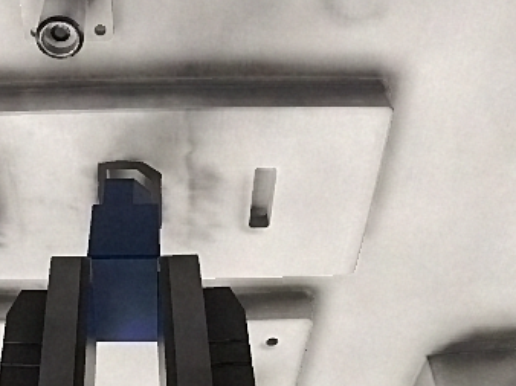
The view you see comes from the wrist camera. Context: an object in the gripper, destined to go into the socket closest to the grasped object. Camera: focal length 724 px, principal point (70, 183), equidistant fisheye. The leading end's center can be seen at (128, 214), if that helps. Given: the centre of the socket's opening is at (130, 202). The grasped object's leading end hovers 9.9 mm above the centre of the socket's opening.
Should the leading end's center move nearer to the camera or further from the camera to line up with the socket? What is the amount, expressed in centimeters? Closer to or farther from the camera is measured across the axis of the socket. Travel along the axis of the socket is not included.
further, 0.54 cm
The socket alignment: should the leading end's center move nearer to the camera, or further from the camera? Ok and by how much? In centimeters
further, 0.54 cm
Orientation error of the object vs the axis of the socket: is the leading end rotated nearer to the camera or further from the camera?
further
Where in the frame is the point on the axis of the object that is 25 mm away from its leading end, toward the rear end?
(125, 300)
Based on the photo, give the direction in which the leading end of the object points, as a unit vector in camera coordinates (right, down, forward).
[0.09, -0.56, 0.82]
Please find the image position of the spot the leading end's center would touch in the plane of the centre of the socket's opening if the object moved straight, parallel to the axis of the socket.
(129, 183)
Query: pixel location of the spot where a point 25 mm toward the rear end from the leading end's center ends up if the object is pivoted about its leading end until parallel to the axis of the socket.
(127, 309)
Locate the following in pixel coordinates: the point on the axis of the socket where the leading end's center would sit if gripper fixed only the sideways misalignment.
(129, 234)
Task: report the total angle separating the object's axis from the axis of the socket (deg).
5°
